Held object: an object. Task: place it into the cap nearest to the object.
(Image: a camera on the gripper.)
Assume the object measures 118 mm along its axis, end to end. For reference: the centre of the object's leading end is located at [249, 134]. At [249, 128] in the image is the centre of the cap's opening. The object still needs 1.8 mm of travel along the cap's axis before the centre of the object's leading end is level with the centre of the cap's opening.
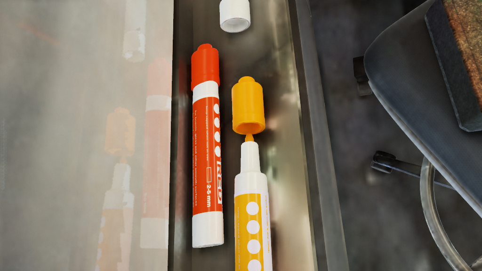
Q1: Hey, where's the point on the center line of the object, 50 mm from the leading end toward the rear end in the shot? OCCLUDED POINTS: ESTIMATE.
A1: [252, 225]

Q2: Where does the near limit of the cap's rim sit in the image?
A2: [248, 123]

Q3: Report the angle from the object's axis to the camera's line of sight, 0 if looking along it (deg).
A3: 63.8°

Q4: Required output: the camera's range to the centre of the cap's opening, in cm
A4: 17.8 cm

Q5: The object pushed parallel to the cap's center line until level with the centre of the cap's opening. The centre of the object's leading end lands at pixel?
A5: [249, 131]

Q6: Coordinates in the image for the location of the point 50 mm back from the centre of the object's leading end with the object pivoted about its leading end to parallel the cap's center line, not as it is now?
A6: [253, 226]

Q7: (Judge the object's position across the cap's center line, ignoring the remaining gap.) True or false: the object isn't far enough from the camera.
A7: False

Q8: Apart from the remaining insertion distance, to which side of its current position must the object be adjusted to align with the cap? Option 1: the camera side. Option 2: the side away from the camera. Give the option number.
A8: 1

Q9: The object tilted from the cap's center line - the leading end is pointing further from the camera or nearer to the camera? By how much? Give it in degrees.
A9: Further, 3.2°

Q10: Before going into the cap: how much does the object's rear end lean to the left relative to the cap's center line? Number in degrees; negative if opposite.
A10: 0.6
